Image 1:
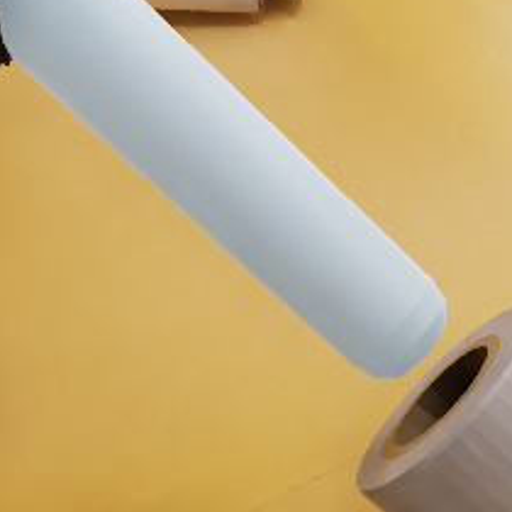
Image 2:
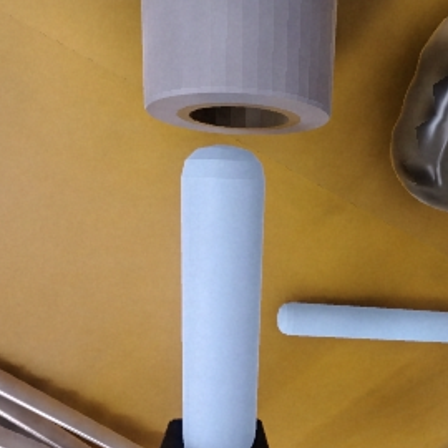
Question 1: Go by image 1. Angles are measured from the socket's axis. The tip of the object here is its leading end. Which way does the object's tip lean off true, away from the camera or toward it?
Toward
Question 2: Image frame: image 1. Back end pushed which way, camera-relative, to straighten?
Toward the camera.
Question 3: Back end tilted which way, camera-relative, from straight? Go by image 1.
Away from the camera.
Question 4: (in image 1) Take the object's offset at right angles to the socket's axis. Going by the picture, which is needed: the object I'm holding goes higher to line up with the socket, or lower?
lower
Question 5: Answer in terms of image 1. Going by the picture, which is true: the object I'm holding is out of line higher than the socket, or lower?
higher
